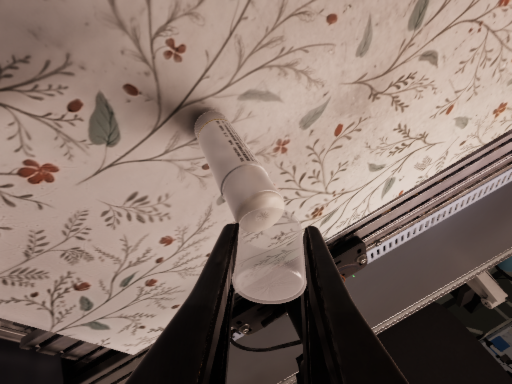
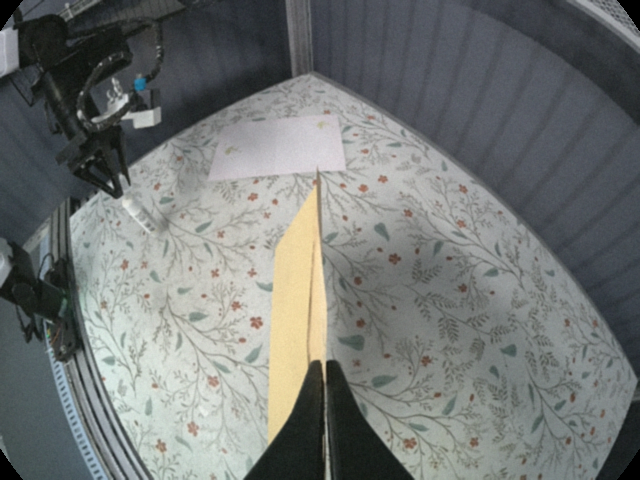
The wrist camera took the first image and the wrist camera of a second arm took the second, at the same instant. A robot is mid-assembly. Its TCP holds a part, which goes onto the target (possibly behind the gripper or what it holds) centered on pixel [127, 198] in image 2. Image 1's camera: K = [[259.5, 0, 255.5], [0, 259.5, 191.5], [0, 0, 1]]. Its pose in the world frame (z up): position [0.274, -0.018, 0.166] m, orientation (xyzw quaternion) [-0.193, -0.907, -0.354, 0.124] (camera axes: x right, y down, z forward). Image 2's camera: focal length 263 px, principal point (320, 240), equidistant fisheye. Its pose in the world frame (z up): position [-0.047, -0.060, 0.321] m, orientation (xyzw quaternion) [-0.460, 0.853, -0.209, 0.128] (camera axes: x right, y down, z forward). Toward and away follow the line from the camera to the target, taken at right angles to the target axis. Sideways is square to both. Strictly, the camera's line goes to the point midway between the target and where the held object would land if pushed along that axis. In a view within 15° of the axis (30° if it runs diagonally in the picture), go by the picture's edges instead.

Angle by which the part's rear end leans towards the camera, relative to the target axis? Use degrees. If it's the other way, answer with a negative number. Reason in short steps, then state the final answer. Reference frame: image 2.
If it were straight, the part would be seen about 57° from end-on
It's seen about 77° from end-on
Its rear end leans 77 - 57 = 20° further from the camera, so its leading end points nearer to the camera
=> -20
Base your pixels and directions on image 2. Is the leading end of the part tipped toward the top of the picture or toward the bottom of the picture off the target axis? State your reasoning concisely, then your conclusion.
Leading end at (124, 195)
10 mm back along its center line: (121, 189)
If it were straight, that would be at (120, 190)
The difference has a component of 1.8 px toward the top of the picture
At about 0.71 px/mm, that's 1.8 / 0.71 = 2.5 mm
Its rear end leans asin(2.5 / 10) = 14° that way, so its leading end points toward the bottom of the picture
=> down
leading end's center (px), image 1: (269, 230)
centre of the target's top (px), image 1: (263, 217)
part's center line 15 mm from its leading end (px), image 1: (269, 260)
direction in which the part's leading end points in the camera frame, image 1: [0.05, -0.64, 0.77]
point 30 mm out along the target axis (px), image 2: (115, 185)
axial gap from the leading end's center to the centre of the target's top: 7.7 mm
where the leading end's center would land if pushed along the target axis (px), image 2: (126, 198)
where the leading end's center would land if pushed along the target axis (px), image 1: (262, 217)
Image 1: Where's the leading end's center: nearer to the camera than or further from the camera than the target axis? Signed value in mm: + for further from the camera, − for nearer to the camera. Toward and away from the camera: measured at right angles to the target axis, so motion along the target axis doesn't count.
+0.1
